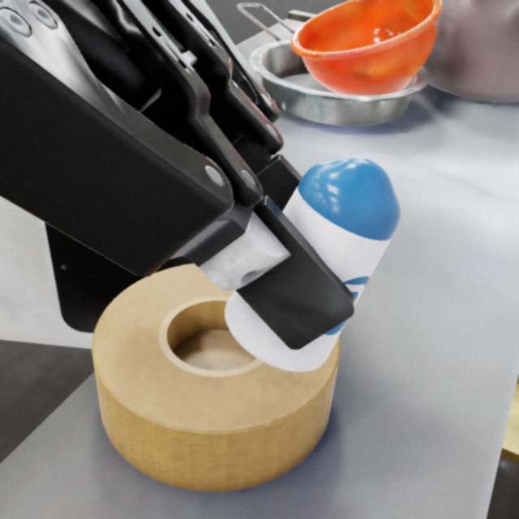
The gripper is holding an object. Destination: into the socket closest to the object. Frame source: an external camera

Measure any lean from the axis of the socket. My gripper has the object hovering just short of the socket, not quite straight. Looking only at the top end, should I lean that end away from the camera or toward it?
Toward the camera.
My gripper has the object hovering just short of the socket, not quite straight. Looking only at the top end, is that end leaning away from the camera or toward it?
Away from the camera.
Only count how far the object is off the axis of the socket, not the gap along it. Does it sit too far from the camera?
No.
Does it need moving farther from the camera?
Yes.
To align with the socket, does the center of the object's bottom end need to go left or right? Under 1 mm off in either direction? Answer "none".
Left
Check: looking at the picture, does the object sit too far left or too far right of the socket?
Too far right
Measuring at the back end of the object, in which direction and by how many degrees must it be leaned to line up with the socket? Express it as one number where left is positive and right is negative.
+21°
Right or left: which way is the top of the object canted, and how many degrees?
Right, 21 degrees
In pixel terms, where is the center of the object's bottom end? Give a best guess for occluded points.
(274, 334)
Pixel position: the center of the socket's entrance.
(218, 333)
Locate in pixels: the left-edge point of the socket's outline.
(167, 330)
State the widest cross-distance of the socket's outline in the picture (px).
102 px
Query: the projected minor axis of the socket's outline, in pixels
70 px
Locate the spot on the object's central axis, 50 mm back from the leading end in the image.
(352, 196)
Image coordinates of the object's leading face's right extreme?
(324, 353)
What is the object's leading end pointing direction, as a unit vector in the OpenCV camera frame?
[-0.41, 0.79, 0.45]
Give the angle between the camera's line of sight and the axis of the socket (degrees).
47 deg
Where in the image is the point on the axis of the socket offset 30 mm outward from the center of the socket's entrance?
(219, 264)
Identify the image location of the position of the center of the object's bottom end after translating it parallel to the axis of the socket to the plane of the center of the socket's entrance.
(270, 379)
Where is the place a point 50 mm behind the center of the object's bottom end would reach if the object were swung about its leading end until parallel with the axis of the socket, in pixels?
(287, 191)
